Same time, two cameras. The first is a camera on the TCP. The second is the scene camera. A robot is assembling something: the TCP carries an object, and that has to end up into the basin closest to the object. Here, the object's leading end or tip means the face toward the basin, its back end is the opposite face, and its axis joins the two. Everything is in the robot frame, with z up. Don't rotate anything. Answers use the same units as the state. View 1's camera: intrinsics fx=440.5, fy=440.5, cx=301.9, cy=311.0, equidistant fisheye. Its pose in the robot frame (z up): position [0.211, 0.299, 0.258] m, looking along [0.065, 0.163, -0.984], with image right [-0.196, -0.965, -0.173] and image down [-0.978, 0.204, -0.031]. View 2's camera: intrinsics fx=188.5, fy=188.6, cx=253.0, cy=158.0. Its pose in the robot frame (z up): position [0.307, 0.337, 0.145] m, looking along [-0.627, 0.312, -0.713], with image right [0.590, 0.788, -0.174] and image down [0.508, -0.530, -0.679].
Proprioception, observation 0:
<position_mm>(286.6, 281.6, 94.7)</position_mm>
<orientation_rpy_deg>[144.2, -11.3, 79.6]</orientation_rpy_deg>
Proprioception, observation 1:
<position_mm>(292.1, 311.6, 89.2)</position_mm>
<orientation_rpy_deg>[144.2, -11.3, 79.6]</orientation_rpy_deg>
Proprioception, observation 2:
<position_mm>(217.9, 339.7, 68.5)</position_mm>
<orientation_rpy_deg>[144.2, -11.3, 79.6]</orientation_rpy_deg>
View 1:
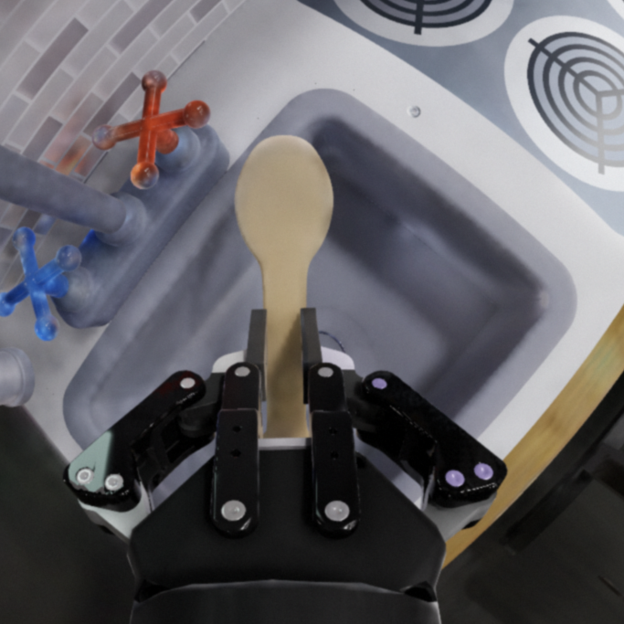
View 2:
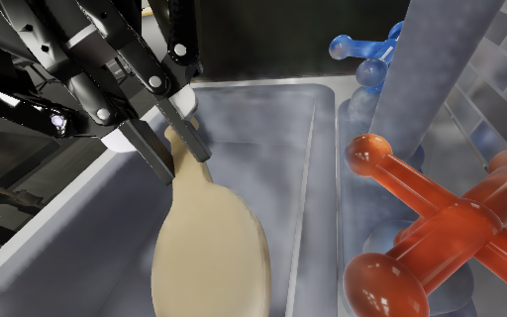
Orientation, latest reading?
[144.2, -11.3, 79.6]

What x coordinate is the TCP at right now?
217.9

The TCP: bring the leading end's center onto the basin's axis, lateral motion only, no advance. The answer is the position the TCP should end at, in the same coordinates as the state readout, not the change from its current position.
(194.0, 348.0, 68.5)
